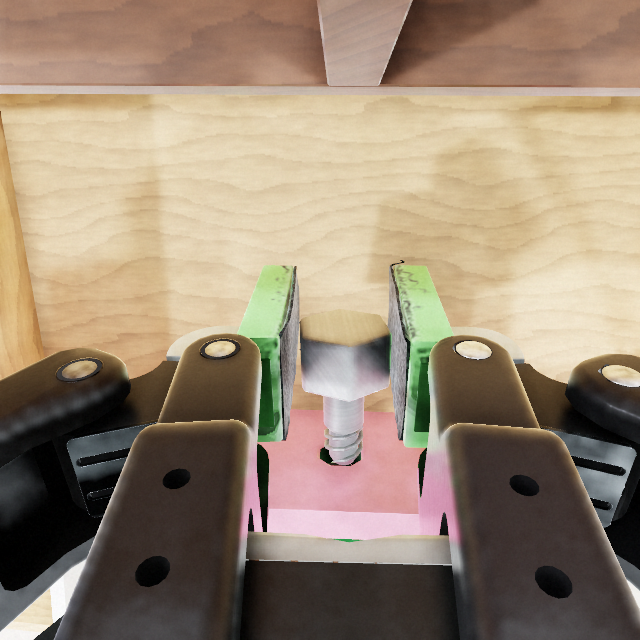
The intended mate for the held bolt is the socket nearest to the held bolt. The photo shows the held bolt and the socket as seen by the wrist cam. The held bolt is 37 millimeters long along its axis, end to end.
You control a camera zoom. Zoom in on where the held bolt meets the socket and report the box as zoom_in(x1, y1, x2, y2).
zoom_in(250, 290, 510, 550)
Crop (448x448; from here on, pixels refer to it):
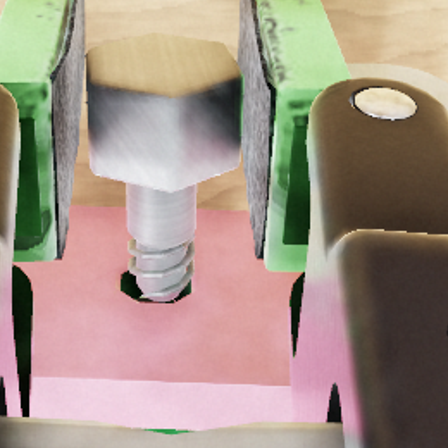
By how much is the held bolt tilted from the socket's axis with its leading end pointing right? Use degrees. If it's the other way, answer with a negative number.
+1.2
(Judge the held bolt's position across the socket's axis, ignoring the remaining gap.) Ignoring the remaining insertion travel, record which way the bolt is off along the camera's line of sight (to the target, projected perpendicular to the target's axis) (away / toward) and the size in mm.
Toward, 9.9 mm
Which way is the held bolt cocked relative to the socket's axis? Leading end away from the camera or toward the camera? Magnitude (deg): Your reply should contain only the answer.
Away, 3.4°
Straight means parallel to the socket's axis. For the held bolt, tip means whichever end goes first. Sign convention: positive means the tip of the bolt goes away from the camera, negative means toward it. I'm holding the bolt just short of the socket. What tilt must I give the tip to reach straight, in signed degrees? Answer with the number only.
-3.4
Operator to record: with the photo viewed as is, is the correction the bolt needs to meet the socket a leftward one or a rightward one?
Leftward
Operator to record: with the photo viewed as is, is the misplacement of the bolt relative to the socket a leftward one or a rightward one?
Rightward
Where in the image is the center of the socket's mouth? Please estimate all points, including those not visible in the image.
(156, 278)
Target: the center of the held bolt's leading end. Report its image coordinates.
(161, 291)
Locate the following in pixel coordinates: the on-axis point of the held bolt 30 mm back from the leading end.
(161, 107)
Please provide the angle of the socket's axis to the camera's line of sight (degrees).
56.8°
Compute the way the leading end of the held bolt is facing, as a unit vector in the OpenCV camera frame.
[0.01, 0.93, 0.36]
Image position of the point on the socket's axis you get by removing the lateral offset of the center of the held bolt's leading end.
(156, 255)
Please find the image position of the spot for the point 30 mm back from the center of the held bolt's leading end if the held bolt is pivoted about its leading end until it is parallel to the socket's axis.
(166, 102)
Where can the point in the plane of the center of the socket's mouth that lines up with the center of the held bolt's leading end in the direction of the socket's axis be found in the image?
(160, 316)
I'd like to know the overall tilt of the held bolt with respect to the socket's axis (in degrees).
3.7°
